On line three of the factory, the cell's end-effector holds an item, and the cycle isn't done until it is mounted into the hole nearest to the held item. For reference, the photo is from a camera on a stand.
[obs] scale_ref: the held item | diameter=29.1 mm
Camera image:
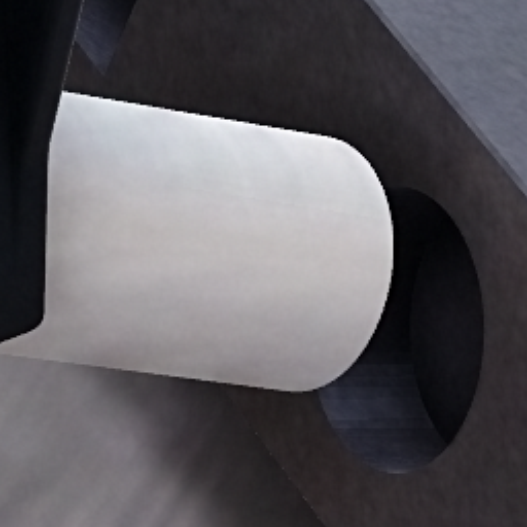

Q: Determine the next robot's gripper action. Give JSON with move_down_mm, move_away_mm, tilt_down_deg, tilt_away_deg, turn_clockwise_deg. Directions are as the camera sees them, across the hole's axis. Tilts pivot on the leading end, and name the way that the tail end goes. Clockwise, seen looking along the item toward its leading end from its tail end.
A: {"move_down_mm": 7.4, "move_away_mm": -0.8, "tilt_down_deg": 6, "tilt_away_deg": 4, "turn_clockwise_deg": 0}
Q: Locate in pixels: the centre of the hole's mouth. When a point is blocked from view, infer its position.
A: [394, 329]
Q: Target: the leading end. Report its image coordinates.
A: [308, 264]
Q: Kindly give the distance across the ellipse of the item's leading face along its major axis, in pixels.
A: 257
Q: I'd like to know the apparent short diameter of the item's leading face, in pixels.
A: 165
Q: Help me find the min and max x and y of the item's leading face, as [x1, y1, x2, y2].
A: [226, 136, 393, 392]
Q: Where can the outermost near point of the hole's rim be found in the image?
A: [484, 330]
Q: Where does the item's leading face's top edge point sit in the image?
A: [319, 136]
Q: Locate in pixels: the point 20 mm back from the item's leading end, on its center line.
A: [172, 243]
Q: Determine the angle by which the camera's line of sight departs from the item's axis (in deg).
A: 50
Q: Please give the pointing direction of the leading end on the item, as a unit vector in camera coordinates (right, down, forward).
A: [0.74, 0.11, 0.66]
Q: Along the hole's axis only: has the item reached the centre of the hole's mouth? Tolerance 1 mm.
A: No
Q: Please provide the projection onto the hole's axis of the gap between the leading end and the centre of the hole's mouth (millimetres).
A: 11.7
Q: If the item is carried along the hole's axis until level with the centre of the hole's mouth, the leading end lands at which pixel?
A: [390, 264]
